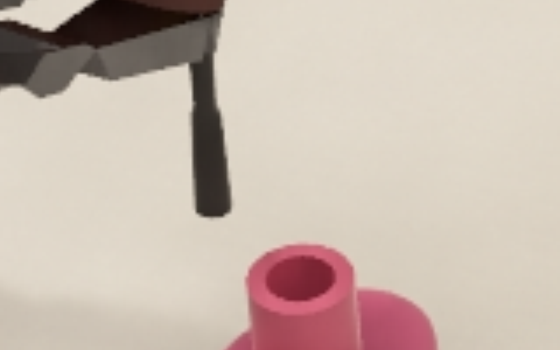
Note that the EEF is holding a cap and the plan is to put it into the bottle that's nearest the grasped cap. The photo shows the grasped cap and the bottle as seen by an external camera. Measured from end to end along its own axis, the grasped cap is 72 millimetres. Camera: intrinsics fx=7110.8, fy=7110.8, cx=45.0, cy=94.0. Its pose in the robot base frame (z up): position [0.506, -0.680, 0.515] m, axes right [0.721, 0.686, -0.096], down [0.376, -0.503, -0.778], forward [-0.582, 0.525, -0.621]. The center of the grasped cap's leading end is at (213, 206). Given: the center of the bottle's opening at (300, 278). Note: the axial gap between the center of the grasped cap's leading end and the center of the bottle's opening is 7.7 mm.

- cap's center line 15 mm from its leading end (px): (203, 89)
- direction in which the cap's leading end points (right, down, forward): [0.08, 0.79, 0.61]
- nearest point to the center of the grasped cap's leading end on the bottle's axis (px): (294, 220)
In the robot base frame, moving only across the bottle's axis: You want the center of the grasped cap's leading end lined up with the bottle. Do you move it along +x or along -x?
+x
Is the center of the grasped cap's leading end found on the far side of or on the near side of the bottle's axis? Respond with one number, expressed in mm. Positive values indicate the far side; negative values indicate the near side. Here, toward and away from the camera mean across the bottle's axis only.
3.6
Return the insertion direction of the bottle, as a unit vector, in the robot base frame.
[0.00, 0.00, -1.00]
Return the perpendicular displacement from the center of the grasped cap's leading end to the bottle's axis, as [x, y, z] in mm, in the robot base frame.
[8.1, 3.3, 0.0]
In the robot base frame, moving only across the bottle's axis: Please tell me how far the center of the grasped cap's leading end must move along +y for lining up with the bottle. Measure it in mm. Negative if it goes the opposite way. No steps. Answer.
3.3
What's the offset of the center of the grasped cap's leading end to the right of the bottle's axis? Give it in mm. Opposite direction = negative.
-8.0
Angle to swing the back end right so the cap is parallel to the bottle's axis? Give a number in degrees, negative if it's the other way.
-1
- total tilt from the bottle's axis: 1 deg
